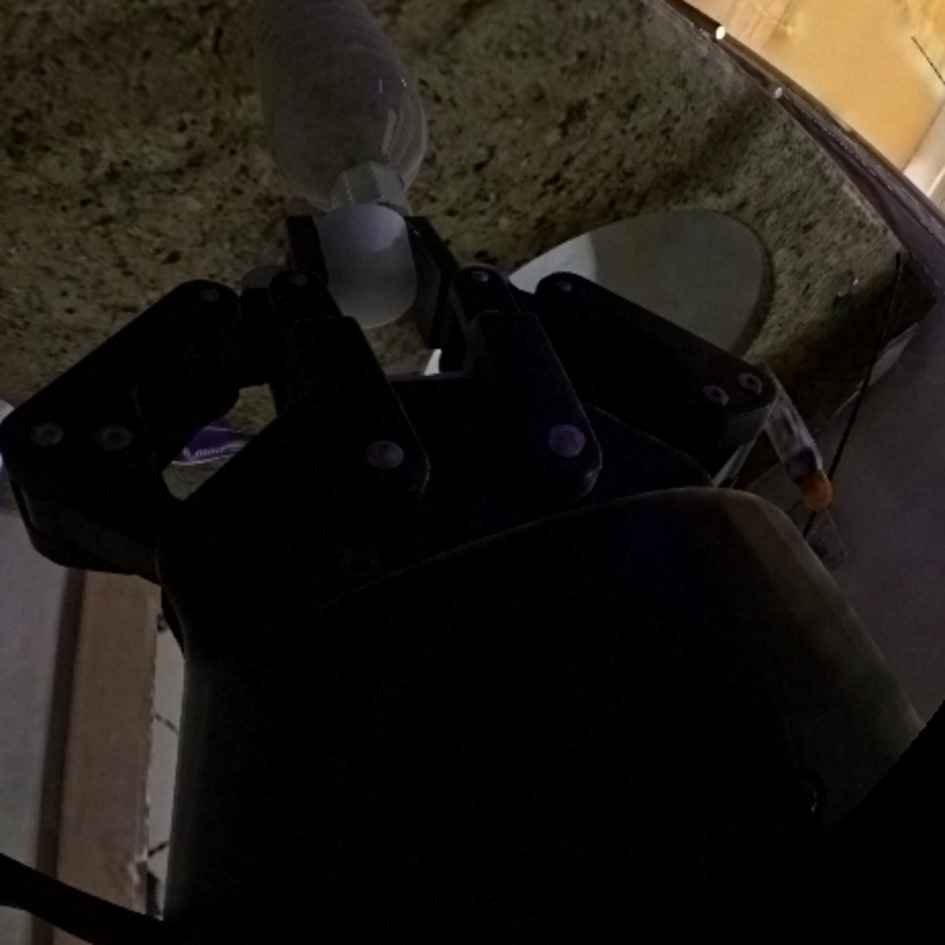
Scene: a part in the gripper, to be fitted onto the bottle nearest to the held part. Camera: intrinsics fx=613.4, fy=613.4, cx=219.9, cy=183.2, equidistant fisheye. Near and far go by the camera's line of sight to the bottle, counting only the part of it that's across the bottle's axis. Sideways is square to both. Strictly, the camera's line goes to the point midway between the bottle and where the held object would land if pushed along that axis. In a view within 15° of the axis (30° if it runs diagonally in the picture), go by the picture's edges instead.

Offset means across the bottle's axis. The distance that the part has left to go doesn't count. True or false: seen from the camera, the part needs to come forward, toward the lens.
False

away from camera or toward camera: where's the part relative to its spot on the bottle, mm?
toward camera, 3.8 mm

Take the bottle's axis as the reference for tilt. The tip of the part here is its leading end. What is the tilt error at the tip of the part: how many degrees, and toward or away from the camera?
8° toward the camera

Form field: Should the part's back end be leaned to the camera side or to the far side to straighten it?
The back end should be leaned 8° to the camera side.

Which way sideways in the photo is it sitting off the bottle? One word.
left

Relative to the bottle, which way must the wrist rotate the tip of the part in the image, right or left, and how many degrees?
Left, 4 degrees

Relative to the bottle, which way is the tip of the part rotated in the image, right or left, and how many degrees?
Right, 4 degrees
